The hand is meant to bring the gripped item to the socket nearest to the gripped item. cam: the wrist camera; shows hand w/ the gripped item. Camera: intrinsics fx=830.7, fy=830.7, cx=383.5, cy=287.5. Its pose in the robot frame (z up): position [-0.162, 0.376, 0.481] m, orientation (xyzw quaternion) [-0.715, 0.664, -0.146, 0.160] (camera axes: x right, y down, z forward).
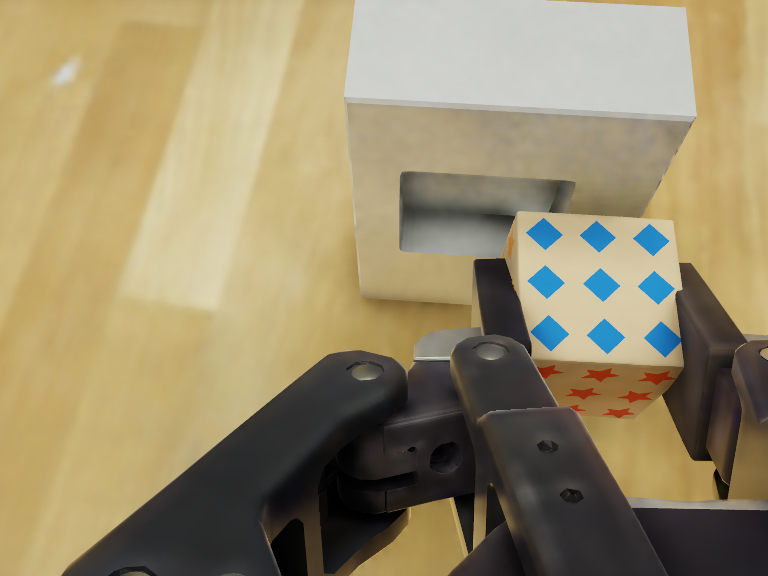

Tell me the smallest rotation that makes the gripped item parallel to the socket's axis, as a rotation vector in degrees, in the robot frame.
[0, -1, 0]
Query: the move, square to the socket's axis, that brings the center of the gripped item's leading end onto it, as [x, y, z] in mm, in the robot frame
[0.0, 19.5, -1.3]
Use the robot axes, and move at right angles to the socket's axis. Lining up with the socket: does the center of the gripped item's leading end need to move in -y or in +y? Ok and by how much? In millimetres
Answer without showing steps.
+y, 19.5 mm
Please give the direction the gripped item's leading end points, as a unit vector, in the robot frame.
[1.00, 0.01, -0.02]
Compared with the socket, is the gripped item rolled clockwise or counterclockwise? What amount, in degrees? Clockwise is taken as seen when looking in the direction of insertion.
clockwise, 3°
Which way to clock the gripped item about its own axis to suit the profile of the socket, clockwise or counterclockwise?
counterclockwise
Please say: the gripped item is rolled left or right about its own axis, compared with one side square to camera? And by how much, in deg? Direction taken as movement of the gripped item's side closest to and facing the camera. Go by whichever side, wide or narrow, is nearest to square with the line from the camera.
right, 16°
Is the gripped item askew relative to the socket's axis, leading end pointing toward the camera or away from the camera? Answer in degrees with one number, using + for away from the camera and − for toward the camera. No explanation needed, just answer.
1
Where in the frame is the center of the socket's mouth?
(480, 219)
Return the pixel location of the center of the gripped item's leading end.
(576, 249)
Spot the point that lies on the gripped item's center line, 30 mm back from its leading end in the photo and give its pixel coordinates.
(581, 389)
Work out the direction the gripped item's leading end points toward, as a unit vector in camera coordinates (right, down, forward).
[0.07, -0.90, 0.44]
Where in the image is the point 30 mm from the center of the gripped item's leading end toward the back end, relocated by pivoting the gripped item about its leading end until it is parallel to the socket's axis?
(579, 390)
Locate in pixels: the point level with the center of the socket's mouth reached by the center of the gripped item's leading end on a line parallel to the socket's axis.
(575, 222)
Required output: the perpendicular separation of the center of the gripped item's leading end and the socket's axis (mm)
19.6 mm
